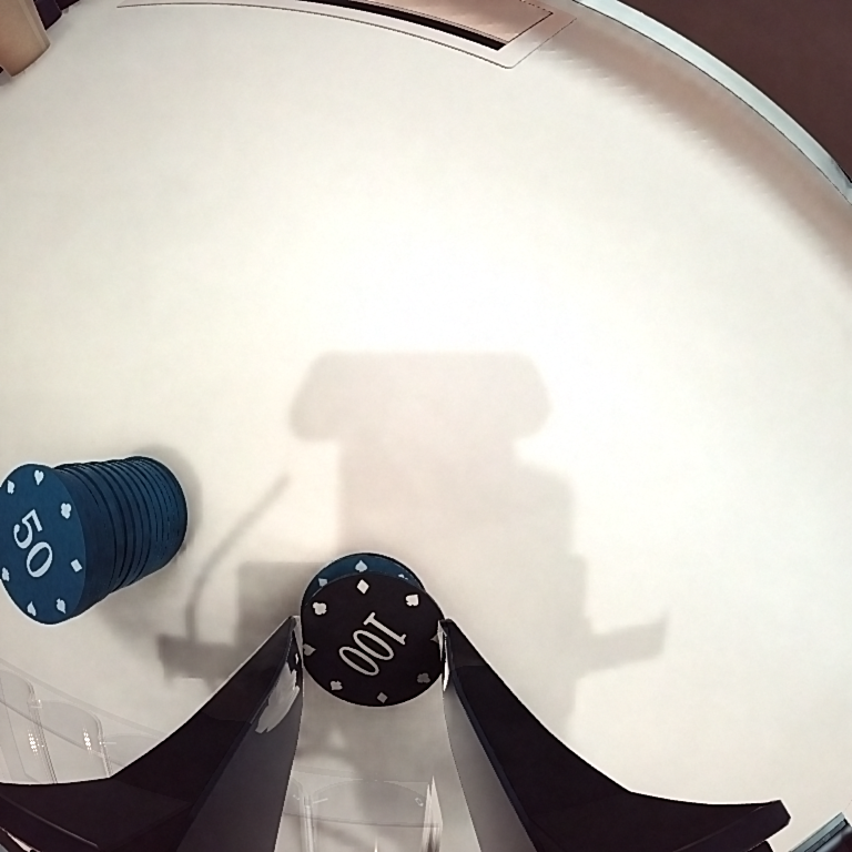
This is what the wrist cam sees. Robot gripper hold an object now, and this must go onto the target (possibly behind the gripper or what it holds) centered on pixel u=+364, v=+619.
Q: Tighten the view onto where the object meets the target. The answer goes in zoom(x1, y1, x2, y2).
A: zoom(240, 510, 510, 780)
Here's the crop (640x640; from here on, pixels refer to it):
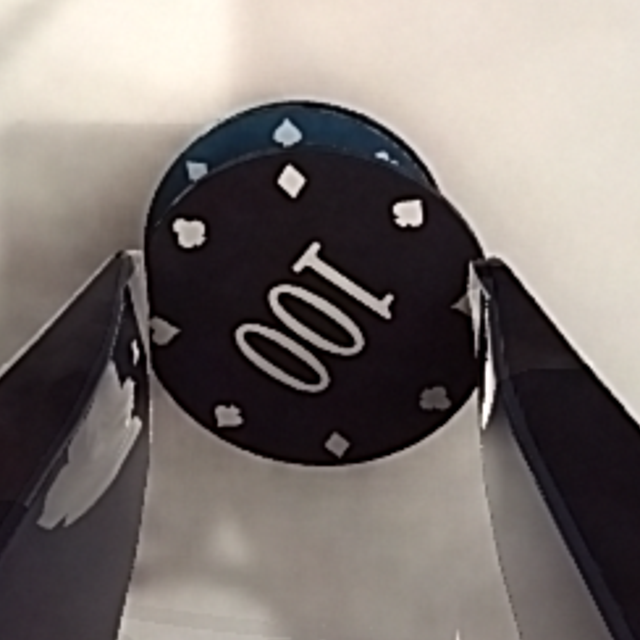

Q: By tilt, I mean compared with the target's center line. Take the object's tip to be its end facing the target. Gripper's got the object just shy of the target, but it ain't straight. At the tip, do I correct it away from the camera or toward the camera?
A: Away

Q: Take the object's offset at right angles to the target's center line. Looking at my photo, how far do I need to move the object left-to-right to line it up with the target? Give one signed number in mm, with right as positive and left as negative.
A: -3.5 mm

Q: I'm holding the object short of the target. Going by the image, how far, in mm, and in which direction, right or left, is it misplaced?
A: 3.5 mm, right

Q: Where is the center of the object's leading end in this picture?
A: (315, 309)

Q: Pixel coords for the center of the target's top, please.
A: (295, 259)

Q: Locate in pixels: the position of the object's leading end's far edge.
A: (285, 448)

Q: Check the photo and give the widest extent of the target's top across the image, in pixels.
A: 310

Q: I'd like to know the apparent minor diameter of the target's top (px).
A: 284

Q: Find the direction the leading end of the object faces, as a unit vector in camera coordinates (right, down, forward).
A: [-0.07, 0.05, 1.00]

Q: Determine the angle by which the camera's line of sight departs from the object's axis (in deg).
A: 26

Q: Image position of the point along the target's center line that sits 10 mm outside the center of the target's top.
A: (289, 283)

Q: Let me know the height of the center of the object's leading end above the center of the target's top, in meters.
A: 0.0172

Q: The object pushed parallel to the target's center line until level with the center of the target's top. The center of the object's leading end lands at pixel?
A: (323, 264)

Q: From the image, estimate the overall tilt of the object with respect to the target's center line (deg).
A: 7
